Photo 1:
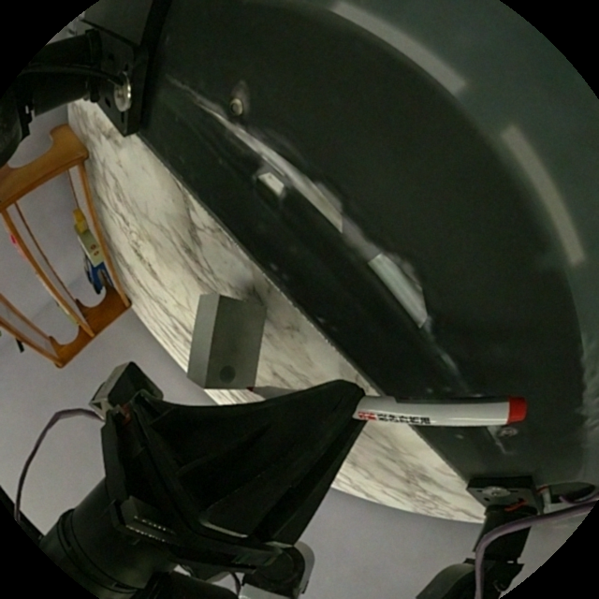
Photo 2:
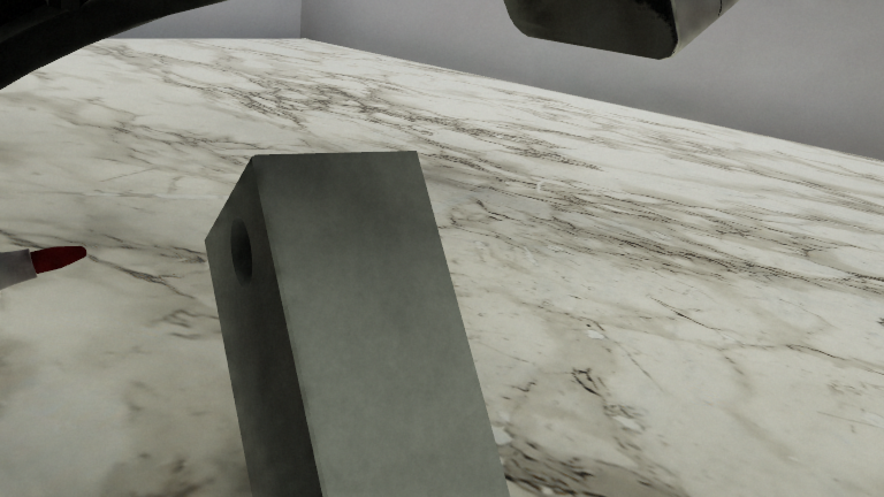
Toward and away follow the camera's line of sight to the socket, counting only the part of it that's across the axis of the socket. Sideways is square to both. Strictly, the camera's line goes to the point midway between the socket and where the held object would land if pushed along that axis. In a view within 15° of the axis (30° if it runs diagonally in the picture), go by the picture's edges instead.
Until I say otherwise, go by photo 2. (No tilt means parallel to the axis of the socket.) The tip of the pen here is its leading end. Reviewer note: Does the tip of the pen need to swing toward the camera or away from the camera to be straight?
The tip needs to swing 5° away from the camera.
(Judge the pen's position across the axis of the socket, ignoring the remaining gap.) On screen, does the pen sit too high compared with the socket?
Yes
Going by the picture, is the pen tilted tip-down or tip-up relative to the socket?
tip-up
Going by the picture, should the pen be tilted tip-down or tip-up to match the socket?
tip-down
